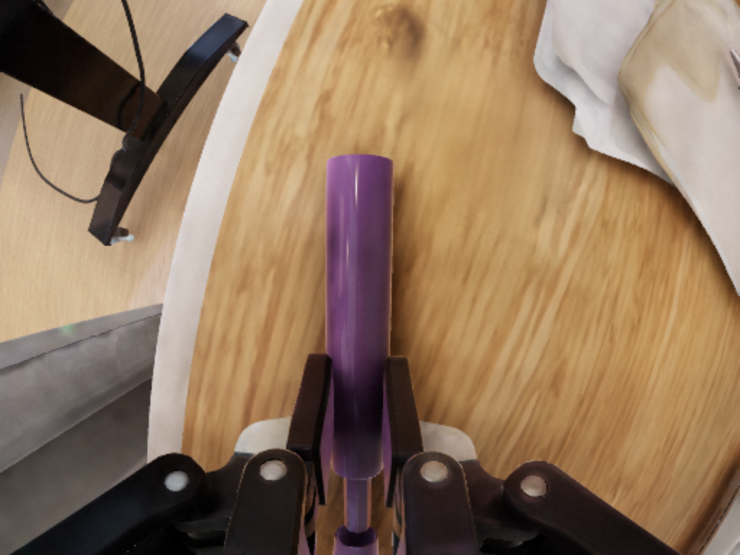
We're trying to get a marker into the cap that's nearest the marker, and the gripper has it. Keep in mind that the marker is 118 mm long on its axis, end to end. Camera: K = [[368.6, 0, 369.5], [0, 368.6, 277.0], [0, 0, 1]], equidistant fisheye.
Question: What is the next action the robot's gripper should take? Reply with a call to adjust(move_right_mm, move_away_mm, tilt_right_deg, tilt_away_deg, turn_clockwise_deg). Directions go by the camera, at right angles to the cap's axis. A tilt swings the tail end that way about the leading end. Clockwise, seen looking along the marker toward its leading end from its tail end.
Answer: adjust(-0.3, -2.0, 1, 1, 0)
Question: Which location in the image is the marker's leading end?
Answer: (357, 524)
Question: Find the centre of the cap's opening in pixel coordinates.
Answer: (356, 534)
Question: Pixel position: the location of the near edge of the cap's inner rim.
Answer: (355, 547)
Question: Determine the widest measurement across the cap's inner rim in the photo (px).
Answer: 38
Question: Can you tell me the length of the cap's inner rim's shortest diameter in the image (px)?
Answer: 24
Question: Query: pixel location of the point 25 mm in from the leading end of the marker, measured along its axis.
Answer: (357, 469)
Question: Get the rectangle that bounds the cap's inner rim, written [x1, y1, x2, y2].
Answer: [337, 522, 375, 547]
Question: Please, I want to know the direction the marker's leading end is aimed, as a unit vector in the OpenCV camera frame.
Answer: [-0.01, 1.00, 0.08]
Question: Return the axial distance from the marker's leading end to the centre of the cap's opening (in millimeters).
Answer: 3.2
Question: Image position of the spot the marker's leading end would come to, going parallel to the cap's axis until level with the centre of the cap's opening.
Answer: (357, 530)
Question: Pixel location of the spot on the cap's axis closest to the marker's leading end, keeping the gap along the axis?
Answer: (356, 528)
